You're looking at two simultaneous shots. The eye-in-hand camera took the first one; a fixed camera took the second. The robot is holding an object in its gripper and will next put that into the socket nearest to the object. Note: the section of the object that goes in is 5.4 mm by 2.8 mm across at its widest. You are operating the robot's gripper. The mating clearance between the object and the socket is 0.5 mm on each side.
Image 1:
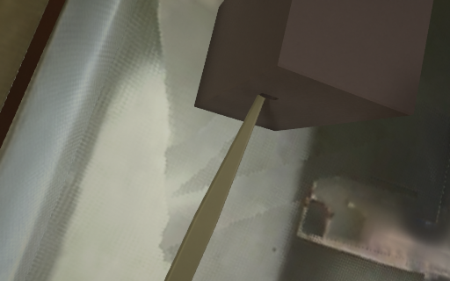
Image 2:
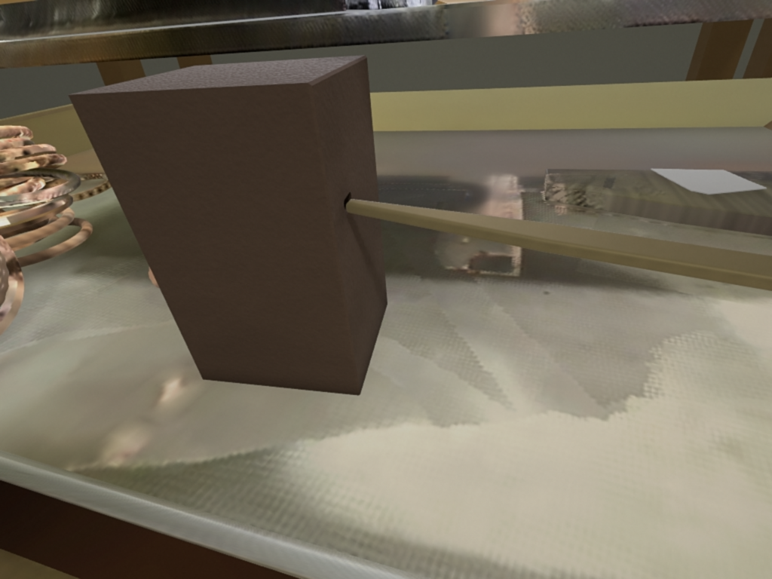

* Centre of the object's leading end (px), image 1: (261, 96)
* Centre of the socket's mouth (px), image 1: (268, 96)
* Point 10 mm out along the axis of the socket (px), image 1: (261, 126)
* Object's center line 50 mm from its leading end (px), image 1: (194, 244)
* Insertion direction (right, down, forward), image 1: [0.23, -0.97, 0.11]
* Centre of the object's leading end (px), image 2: (348, 205)
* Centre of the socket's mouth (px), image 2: (348, 203)
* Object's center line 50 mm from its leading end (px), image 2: (590, 244)
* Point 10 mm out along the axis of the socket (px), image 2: (390, 203)
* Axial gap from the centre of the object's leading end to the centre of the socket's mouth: 0.9 mm
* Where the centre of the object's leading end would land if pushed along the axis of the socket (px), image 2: (344, 205)
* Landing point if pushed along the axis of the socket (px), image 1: (261, 93)

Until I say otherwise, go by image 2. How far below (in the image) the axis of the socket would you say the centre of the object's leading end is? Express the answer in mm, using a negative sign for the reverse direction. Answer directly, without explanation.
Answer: 0.5

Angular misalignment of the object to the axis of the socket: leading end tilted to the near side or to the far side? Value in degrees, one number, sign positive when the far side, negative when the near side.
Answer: 8

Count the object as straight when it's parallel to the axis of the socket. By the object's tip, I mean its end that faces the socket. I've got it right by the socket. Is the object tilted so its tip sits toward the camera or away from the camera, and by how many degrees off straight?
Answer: Tip away from the camera, 8°

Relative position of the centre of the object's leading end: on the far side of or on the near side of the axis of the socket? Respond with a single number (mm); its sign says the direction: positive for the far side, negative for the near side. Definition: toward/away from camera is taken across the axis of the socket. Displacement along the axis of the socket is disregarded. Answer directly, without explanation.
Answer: -2.8

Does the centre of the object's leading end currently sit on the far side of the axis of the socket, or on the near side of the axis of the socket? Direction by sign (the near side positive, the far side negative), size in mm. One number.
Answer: 2.8

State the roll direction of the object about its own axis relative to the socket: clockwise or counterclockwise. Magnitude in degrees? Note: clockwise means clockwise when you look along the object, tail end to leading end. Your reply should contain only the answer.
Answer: Counterclockwise, 5°

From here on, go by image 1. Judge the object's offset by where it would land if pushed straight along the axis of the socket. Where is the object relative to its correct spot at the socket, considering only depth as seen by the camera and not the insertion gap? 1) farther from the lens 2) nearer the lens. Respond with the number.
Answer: 2

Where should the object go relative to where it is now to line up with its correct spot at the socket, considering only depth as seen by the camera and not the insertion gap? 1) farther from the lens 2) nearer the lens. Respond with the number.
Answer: 1

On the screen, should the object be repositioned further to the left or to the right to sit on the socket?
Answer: It should be repositioned further to the right.
